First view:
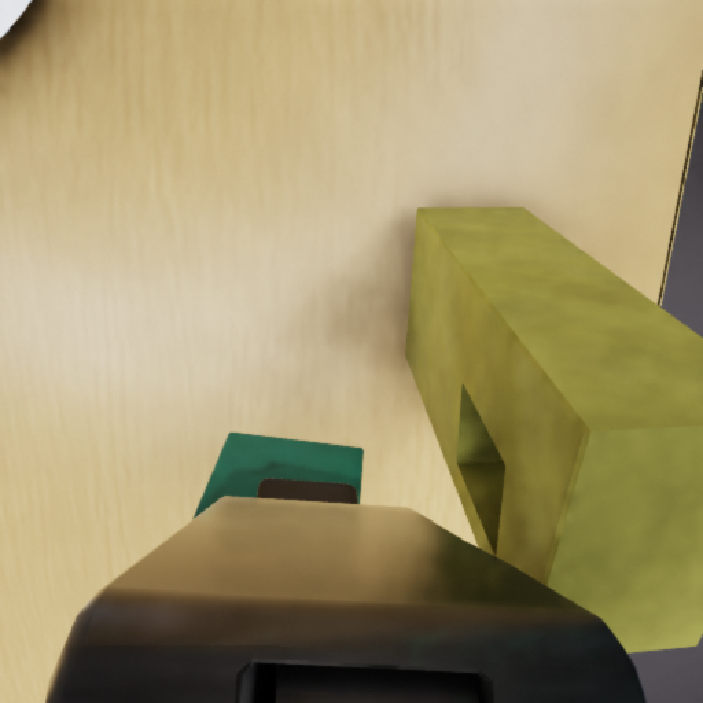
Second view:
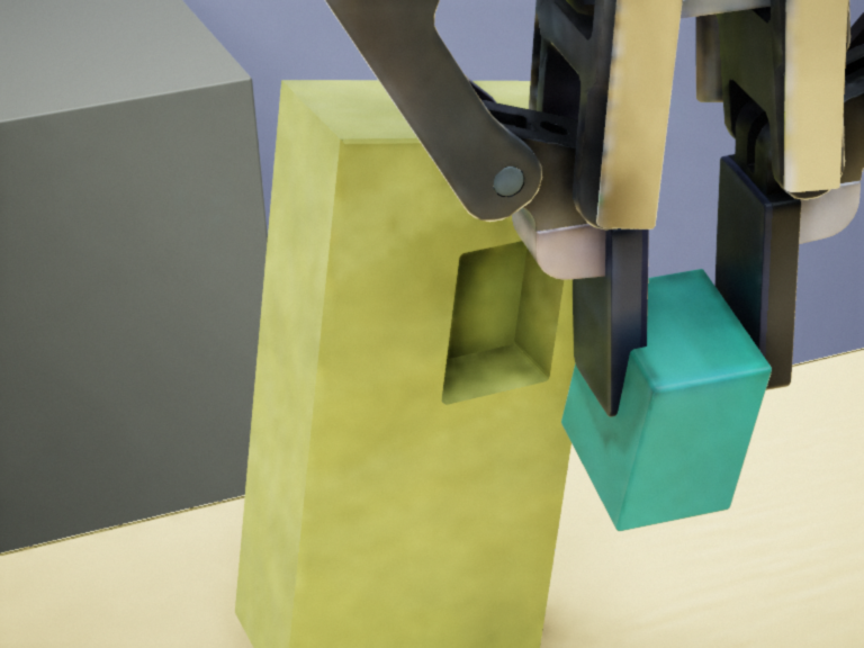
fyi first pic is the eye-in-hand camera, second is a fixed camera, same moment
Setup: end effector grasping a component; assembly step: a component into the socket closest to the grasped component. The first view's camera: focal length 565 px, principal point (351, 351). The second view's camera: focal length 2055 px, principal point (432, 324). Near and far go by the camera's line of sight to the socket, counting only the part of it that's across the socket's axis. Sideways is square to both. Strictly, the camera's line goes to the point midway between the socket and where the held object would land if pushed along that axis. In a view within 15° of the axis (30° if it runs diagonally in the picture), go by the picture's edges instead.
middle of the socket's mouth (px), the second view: (505, 319)
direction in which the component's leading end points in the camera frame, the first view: [0.99, 0.11, -0.02]

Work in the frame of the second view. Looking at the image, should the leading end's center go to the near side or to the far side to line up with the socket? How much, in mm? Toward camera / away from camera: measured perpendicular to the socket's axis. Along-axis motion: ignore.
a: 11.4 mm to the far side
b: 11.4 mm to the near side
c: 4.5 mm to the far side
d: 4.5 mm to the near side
d

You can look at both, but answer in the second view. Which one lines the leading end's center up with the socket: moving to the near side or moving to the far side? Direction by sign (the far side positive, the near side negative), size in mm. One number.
-4.5
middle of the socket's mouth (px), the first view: (477, 463)
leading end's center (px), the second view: (630, 345)

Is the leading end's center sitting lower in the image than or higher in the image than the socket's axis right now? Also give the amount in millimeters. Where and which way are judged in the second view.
higher, 13.0 mm

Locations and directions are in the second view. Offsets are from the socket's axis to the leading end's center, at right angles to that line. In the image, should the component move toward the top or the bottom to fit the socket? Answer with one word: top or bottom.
bottom
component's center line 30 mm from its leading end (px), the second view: (689, 441)
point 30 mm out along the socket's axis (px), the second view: (568, 382)
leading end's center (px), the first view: (356, 529)
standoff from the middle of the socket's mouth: 29.7 mm
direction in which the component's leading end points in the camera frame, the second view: [-0.27, -0.55, 0.79]

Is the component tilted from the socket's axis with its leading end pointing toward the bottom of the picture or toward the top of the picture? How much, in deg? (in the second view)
up, 10°

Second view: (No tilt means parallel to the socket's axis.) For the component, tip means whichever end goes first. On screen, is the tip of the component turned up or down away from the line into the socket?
up
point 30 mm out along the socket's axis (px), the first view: (353, 470)
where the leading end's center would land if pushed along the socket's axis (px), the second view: (564, 285)
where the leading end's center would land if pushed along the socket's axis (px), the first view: (479, 520)
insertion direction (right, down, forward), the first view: [0.99, -0.03, 0.10]
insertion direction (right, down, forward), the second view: [-0.36, -0.40, 0.85]

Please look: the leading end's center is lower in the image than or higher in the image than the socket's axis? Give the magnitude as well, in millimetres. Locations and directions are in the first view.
lower, 13.3 mm
